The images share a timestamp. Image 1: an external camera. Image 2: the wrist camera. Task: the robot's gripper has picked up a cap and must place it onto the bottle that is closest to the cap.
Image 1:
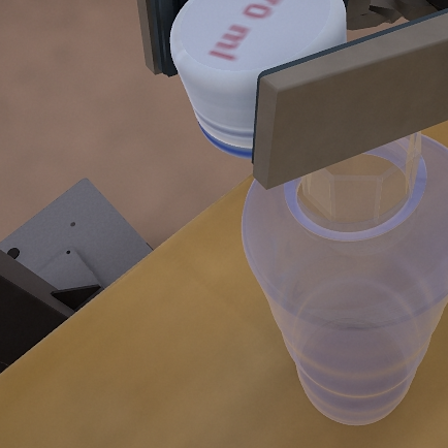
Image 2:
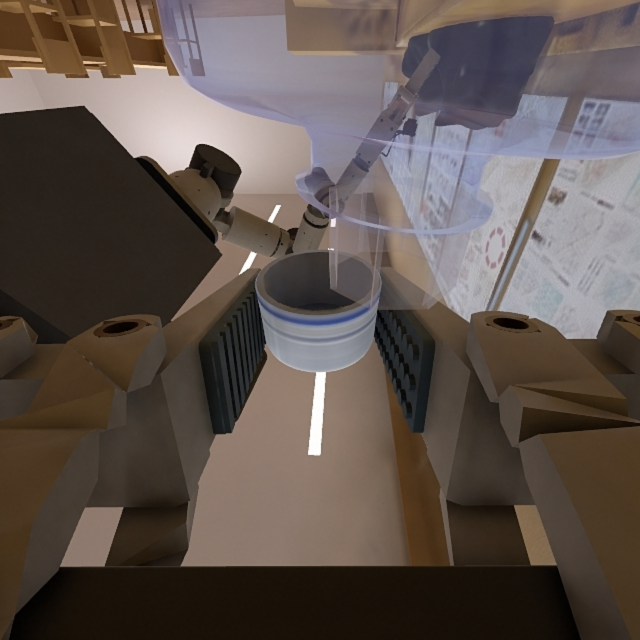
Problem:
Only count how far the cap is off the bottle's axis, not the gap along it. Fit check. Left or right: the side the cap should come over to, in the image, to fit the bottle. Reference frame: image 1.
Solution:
Right
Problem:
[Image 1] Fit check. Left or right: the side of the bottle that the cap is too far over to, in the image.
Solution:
Left
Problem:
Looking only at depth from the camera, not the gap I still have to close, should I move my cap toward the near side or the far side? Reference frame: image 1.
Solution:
Toward the near side.
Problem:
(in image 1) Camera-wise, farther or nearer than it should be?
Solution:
Farther
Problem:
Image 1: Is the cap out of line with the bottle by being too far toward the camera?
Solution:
No
